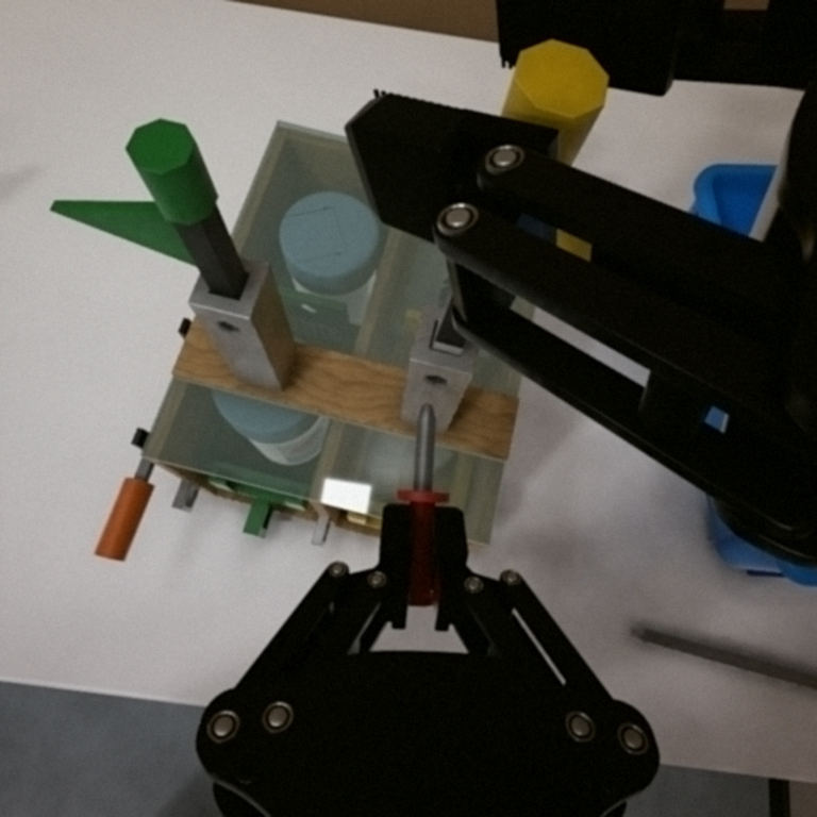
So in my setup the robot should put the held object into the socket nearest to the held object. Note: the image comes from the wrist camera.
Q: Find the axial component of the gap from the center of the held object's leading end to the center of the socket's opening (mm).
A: 9.6
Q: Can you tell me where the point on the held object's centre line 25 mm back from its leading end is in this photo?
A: [422, 484]
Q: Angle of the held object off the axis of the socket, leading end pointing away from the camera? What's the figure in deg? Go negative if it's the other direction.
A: -10.4
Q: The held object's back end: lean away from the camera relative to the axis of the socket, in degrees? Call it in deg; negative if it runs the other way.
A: 10.4
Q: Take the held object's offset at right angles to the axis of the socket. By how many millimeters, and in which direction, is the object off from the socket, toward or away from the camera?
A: 3.0 mm toward the camera
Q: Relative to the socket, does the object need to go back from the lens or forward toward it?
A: Back from the lens, 3.0 mm.
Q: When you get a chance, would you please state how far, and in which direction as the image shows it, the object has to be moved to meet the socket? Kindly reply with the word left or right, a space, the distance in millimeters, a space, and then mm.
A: right 1.0 mm
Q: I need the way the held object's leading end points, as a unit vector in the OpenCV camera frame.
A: [0.06, -0.99, 0.14]
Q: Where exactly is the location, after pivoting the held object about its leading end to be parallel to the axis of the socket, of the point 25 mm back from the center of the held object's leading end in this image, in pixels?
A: [408, 481]
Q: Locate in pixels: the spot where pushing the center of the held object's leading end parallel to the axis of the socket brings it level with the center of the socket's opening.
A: [434, 376]
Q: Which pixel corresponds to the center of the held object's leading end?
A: [427, 404]
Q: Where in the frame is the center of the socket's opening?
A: [436, 380]
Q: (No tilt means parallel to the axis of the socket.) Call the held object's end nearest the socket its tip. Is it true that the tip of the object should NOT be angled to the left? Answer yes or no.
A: yes
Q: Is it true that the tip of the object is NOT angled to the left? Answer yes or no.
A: no
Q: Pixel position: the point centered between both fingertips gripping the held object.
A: [420, 508]
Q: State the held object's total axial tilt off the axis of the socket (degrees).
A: 14.8
